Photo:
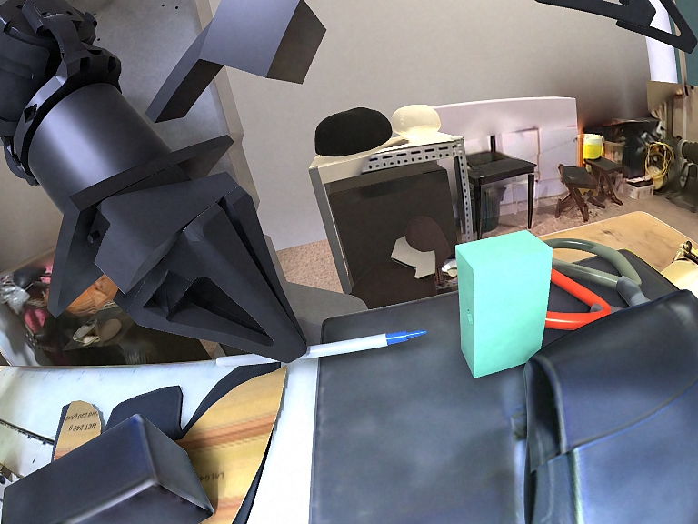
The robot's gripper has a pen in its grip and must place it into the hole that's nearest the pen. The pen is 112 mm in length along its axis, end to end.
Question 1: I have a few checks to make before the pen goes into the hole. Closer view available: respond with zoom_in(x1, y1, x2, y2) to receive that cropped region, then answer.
zoom_in(350, 250, 520, 420)
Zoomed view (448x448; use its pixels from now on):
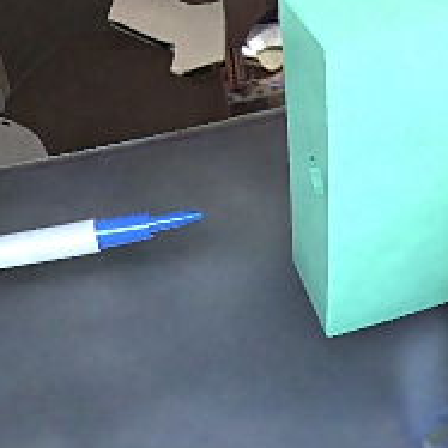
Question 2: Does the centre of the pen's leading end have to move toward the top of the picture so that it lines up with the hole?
Yes
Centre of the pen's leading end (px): (201, 214)
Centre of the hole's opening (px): (316, 175)
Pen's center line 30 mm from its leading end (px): (30, 247)
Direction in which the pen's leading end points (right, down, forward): [0.95, -0.22, -0.22]
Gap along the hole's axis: 21.5 mm
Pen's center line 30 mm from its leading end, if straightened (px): (26, 250)
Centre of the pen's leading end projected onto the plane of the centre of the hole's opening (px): (321, 185)
